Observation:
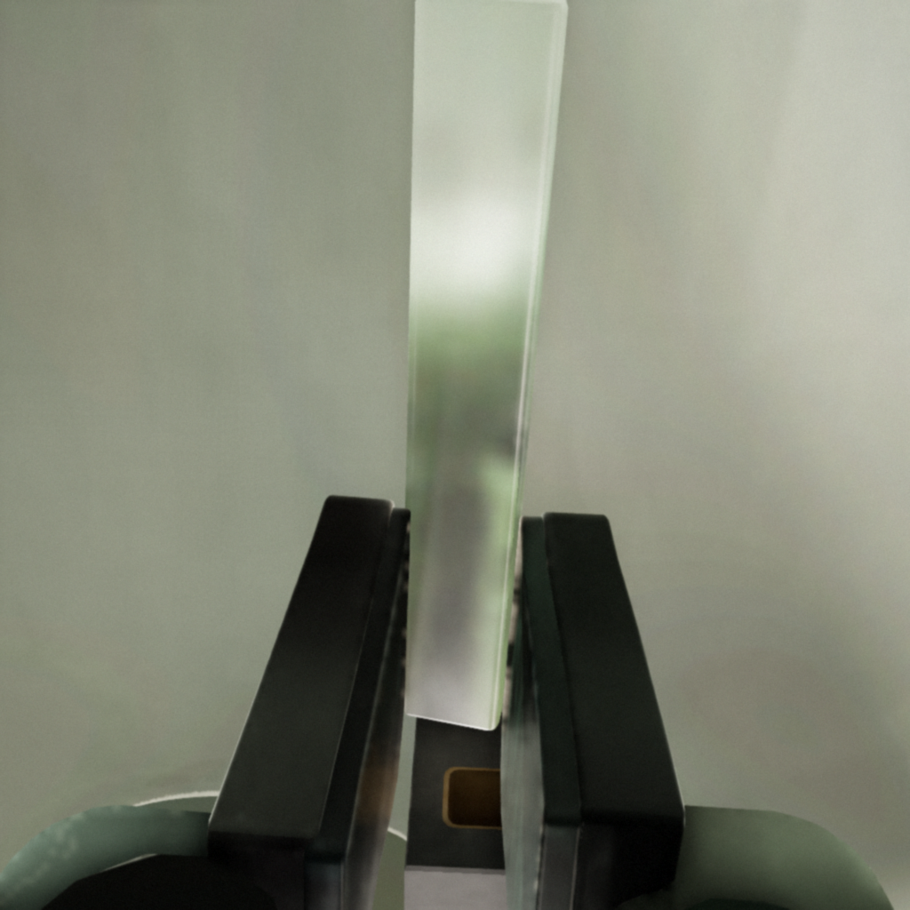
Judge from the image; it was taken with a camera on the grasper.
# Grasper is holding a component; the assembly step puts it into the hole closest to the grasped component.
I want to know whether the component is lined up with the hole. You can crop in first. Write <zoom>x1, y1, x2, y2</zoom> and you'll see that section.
<zoom>220, 310, 750, 840</zoom>
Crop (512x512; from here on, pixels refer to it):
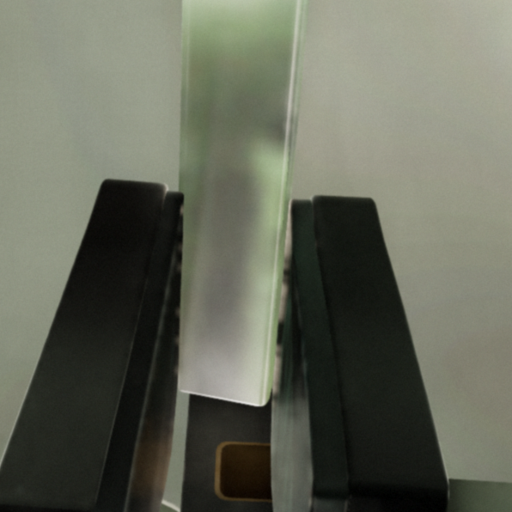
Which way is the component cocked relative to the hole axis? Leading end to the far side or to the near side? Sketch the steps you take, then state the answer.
If it were straight, the component would be seen about 42° from end-on
It's seen about 46° from end-on
Its rear end leans 46 - 42 = 4° to the far side, so its leading end points to the near side
Answer: near side
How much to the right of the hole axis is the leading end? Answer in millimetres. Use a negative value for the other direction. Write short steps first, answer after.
Leading end at [224, 383], hole at [271, 471]
Gap along the axis ≈ 12.9 mm
Pushed straight in, it lands at [220, 467]
Its miss has a component of 51.2 px left
Scale that way ≈ 9.56 px/mm
Offset = 51.2 / 9.56 = 5.4 mm
Answer: -5.4
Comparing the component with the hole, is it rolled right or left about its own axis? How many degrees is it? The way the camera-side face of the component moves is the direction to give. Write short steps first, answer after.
Across its leading end, its midline runs from [178, 374] to [271, 392]
Matched to the hole, that would run from [177, 380] to [272, 385]
So it's rolled about 11° left
Answer: left, 11 deg
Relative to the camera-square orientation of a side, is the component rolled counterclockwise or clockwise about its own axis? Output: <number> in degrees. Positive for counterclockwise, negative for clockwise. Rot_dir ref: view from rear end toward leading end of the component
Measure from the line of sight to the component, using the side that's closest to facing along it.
-10
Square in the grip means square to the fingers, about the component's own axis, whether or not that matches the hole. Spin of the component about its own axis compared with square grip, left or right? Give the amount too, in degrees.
left, 11 deg
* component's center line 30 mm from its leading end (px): [240, 109]
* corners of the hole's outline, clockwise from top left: [221, 443], [321, 448], [325, 502], [219, 497]
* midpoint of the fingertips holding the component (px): [229, 272]
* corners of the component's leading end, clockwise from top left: [185, 357], [275, 374], [267, 410], [172, 392]
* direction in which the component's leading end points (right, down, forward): [-0.04, 0.87, 0.49]
